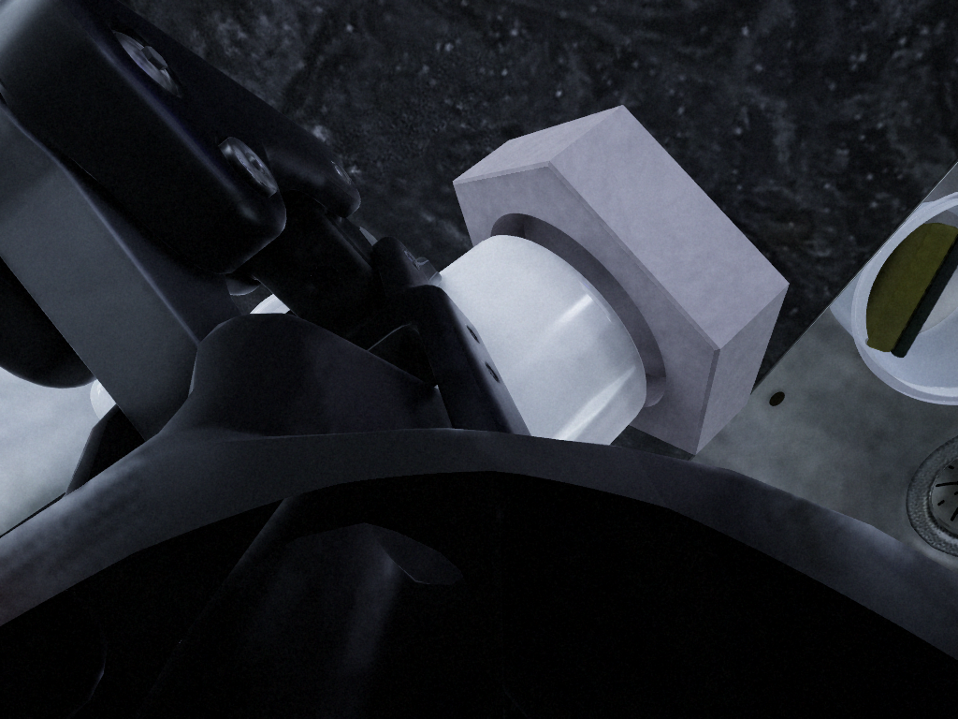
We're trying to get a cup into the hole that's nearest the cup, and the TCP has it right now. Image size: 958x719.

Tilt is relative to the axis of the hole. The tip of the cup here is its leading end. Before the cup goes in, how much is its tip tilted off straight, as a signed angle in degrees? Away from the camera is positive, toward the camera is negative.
+3°

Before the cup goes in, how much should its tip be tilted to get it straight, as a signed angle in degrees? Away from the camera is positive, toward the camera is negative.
-3°

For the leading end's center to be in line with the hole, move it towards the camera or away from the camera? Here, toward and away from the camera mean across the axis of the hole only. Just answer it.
towards
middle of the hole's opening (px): (569, 316)
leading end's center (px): (557, 328)
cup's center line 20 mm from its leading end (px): (509, 371)
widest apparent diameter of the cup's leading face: 227 px
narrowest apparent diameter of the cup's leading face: 97 px
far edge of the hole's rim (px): (540, 341)
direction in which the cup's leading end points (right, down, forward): [0.73, -0.62, 0.28]
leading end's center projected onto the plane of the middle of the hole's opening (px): (568, 318)
